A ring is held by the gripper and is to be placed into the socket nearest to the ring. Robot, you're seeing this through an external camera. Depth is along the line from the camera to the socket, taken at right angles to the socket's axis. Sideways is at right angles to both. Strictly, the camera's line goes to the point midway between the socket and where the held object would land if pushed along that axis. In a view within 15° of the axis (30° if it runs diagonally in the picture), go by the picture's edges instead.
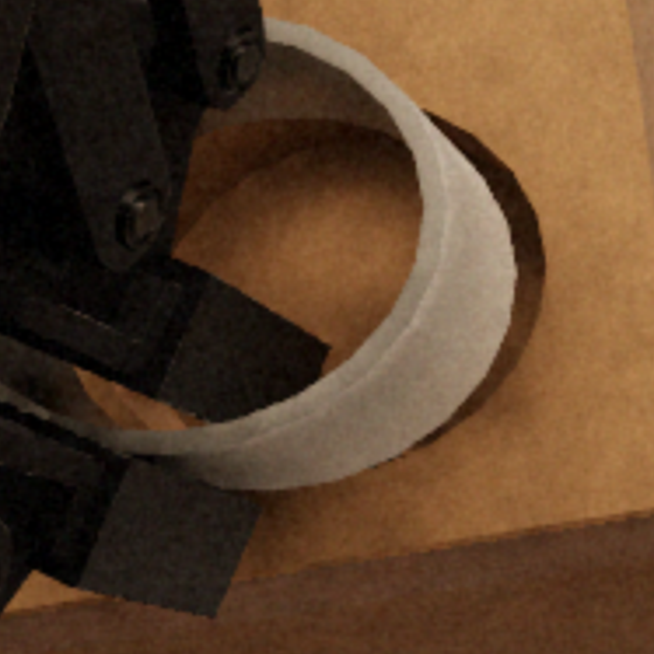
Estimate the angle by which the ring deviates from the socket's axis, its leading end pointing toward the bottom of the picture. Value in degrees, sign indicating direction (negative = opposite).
1
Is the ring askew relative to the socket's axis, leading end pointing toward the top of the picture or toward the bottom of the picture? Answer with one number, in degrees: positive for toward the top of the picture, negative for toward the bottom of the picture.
-1
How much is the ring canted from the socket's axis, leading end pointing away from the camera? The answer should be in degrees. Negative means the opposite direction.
1
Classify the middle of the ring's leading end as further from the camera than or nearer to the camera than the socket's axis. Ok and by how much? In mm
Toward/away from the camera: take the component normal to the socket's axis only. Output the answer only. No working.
2 mm nearer
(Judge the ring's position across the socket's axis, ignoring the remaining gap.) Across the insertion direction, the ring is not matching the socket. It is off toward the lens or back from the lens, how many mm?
Toward the lens, 2 mm.
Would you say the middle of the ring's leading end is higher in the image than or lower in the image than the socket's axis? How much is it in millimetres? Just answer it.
2 mm lower
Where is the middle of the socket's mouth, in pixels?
(311, 284)
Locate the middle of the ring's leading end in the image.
(273, 292)
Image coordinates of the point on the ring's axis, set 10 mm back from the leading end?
(219, 258)
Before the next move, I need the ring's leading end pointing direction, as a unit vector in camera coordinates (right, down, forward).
[0.24, 0.16, 0.96]
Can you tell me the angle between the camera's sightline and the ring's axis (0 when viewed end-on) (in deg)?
24
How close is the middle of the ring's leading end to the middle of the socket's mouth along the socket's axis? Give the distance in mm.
9 mm
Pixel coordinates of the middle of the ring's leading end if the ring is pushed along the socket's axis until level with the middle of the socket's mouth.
(318, 318)
